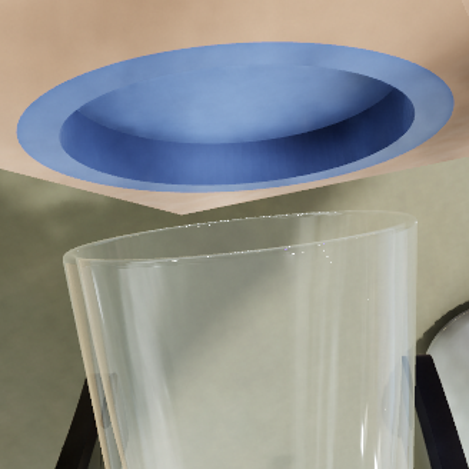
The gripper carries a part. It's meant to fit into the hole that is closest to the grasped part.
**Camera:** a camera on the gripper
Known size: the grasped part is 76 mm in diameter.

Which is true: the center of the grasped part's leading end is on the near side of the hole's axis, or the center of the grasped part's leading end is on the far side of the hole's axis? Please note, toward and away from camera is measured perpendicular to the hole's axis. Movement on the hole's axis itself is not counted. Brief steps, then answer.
Leading end at (242, 230), hole at (240, 139)
Gap along the axis ≈ 18.2 mm
Pushed straight in, it lands at (237, 151)
Its miss has a component of 11.8 px to the far side
Scale that way ≈ 1.36 px/mm
Offset = 11.8 / 1.36 = 8.7 mm
Final answer: far side
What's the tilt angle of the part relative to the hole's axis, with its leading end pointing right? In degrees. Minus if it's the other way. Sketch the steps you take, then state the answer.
Leading end at (242, 230)
30 mm back along its center line: (255, 375)
If it were straight, that would be at (252, 383)
The difference has a component of 3.7 px right
At about 4.84 px/mm, that's 3.7 / 4.84 = 0.8 mm
Its rear end leans asin(0.8 / 30) = 2° that way, so its leading end points left
Final answer: -2
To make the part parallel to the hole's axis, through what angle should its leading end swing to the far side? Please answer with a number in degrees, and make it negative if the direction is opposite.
15
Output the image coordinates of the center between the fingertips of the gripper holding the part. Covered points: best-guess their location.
(261, 373)
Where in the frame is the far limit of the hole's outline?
(242, 183)
